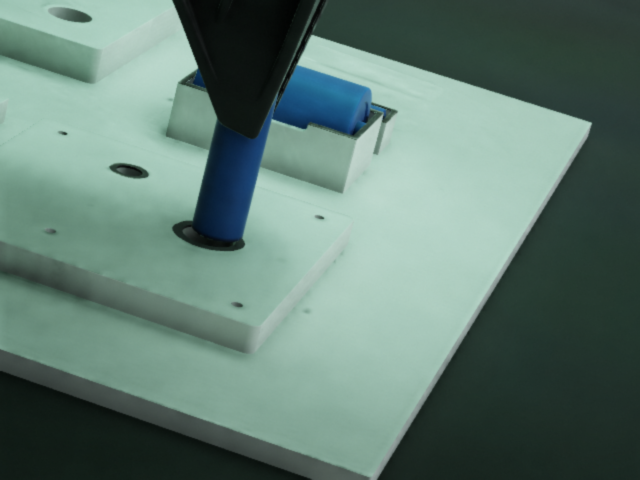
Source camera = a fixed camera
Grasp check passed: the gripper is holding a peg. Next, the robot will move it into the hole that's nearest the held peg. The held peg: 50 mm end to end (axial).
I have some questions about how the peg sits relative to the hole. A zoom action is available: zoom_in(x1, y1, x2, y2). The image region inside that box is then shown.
zoom_in(110, 120, 300, 310)
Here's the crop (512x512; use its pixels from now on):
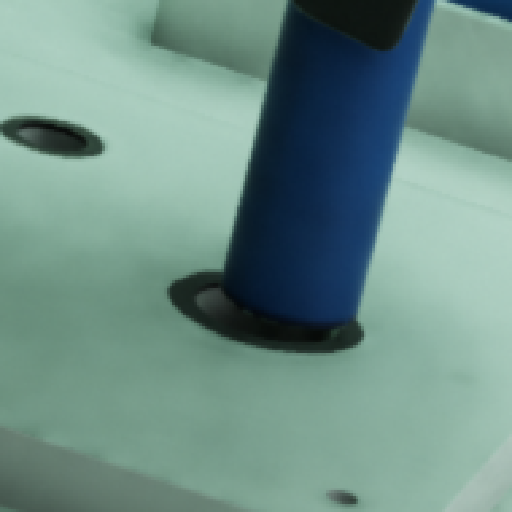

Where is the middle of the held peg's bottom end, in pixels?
(287, 302)

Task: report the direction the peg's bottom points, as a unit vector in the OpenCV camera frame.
[-0.24, 0.91, 0.35]

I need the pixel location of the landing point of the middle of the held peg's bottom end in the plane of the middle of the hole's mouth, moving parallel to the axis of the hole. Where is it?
(284, 316)

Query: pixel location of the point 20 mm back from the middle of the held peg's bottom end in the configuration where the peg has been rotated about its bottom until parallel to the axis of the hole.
(327, 139)

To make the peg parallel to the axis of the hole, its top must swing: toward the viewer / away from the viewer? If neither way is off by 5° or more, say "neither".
neither

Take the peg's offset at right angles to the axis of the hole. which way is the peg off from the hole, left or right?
right

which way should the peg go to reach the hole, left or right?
left
